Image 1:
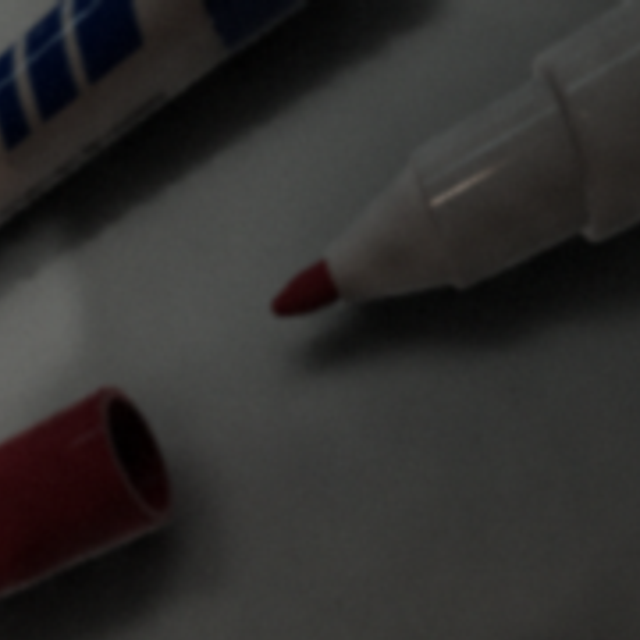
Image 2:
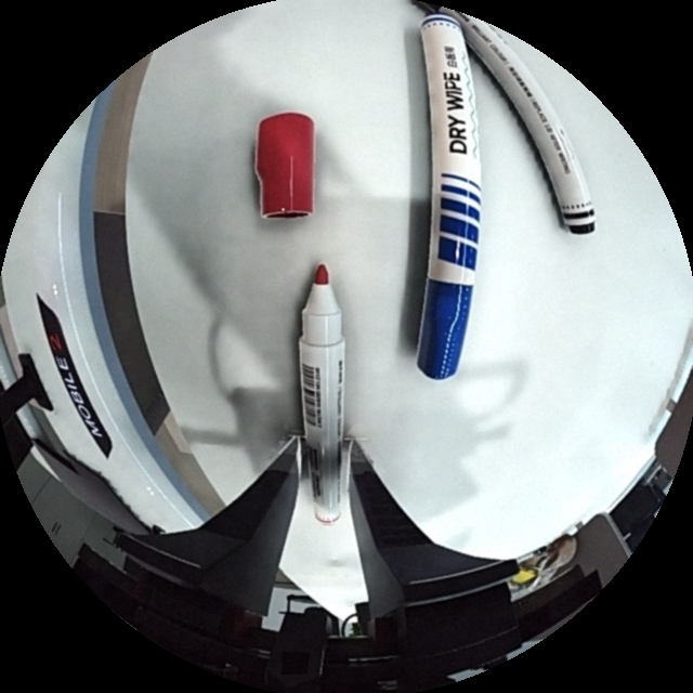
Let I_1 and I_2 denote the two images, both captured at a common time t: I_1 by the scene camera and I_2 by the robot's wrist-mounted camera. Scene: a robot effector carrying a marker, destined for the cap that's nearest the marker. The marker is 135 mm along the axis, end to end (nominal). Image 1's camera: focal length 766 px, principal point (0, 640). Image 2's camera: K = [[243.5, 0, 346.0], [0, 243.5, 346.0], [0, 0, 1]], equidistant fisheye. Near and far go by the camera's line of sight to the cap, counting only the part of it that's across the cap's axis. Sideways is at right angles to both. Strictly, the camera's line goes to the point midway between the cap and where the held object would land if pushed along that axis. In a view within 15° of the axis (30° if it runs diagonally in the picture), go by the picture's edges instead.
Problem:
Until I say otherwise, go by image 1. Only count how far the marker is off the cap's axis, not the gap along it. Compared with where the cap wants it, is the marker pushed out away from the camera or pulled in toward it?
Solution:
Pushed out
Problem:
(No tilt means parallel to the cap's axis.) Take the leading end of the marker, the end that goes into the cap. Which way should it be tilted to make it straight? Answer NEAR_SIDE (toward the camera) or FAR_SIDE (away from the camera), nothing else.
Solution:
NEAR_SIDE
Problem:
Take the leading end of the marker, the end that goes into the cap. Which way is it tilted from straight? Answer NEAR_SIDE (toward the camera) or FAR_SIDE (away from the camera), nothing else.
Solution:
FAR_SIDE
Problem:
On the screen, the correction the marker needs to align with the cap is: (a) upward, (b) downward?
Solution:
(b) downward
